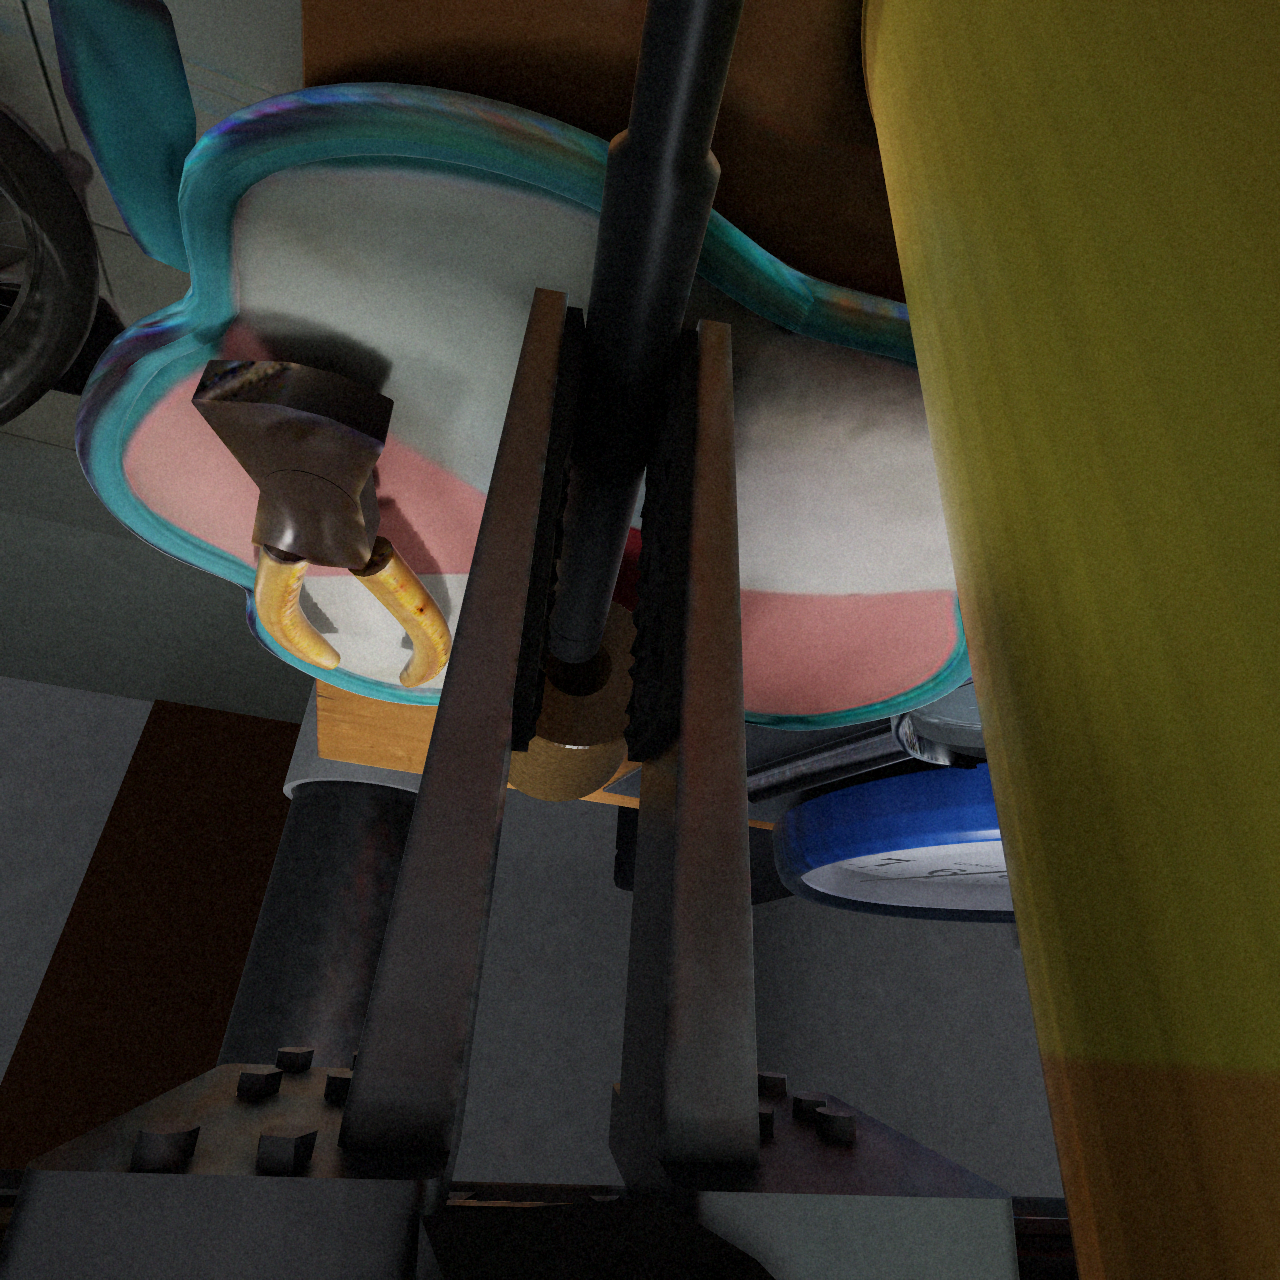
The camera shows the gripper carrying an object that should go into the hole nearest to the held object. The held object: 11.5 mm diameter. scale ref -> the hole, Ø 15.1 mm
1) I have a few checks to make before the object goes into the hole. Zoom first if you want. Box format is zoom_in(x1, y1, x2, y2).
zoom_in(420, 480, 670, 730)
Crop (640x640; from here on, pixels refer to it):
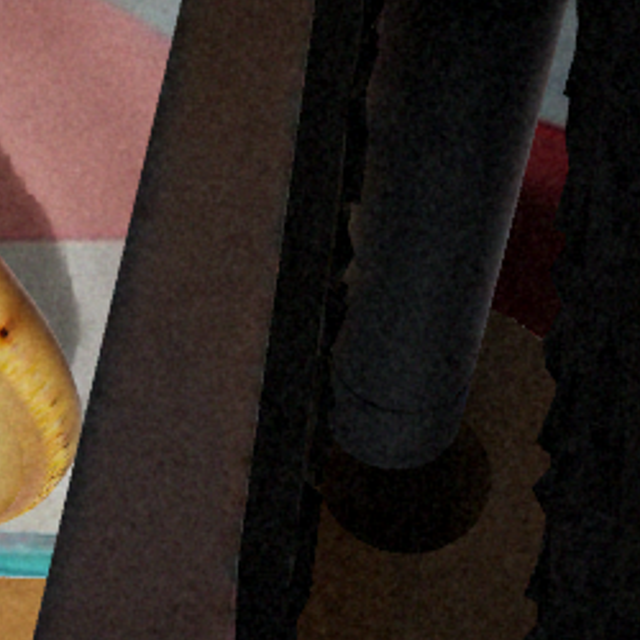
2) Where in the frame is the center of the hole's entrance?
(405, 473)
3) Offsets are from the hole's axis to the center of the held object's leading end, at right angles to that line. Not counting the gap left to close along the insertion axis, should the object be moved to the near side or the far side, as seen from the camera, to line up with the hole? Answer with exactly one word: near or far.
near
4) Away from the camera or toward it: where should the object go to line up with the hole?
Toward it
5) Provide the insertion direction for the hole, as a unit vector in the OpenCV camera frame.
[-0.20, 0.45, 0.87]
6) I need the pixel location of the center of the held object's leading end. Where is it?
(392, 411)
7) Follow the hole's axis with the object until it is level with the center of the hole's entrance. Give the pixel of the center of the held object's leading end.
(381, 451)
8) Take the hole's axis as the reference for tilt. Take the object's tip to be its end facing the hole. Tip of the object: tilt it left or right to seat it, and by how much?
Left by 2°
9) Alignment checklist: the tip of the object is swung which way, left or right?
right
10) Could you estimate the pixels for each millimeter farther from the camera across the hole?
10.4
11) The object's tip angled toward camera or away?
toward
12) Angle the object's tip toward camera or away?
away
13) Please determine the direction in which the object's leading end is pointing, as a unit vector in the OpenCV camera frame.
[-0.17, 0.49, 0.85]
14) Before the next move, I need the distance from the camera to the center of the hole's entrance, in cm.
16.2 cm
